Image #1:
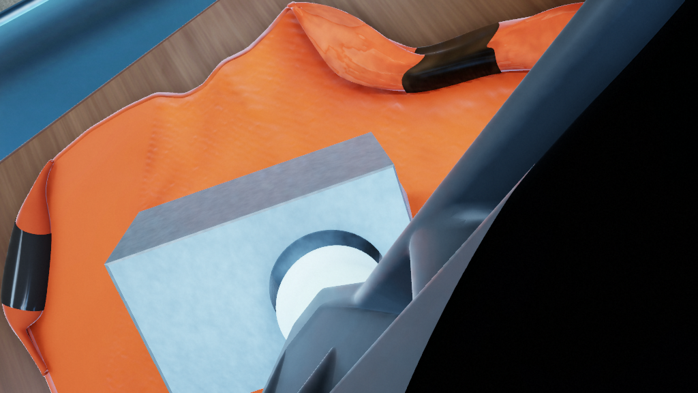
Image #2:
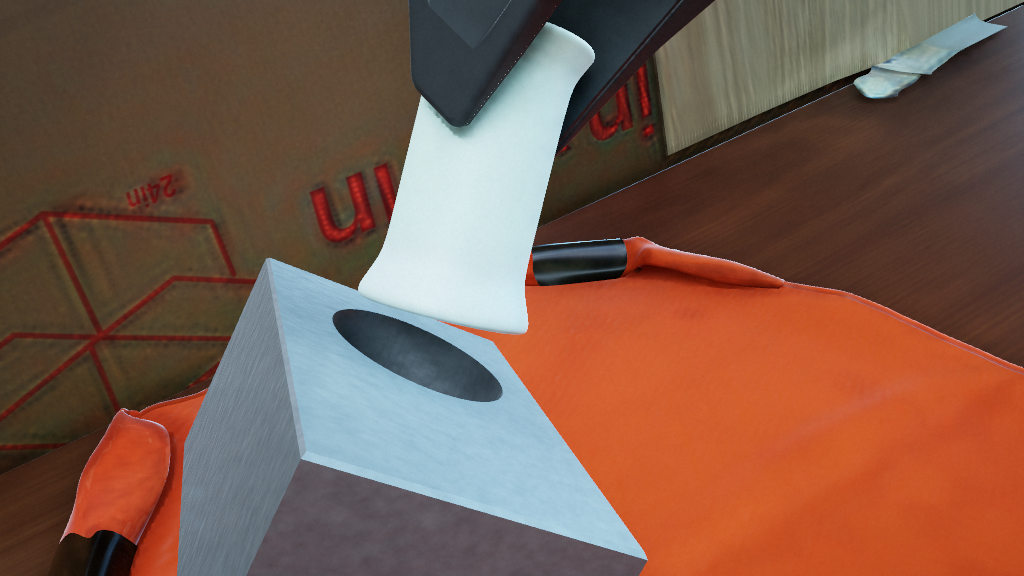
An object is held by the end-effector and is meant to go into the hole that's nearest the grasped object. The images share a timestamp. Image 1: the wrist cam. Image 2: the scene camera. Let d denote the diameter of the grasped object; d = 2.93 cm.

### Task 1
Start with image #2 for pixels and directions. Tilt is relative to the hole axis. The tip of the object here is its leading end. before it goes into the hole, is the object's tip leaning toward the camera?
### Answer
yes
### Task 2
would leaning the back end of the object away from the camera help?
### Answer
no
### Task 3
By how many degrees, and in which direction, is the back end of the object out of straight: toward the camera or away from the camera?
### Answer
9°, away from the camera
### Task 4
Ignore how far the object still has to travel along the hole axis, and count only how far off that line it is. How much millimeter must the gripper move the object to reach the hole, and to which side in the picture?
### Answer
0.6 mm to the left
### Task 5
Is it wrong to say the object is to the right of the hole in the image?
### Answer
No
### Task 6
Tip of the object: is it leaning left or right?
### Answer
Right.
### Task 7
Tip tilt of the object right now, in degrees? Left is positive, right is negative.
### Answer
-12°
